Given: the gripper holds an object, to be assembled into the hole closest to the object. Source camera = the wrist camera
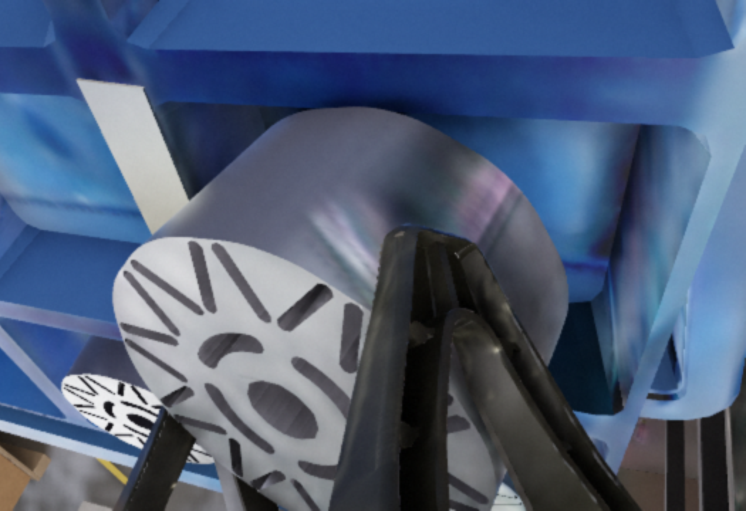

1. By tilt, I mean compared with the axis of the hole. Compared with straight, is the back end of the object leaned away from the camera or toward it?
Toward the camera

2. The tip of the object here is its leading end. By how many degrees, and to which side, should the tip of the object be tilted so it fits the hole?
12° to the left

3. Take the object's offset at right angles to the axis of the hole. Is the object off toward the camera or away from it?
toward

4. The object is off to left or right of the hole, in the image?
Left

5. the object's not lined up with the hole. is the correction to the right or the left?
to the right

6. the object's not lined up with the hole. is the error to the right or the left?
to the left
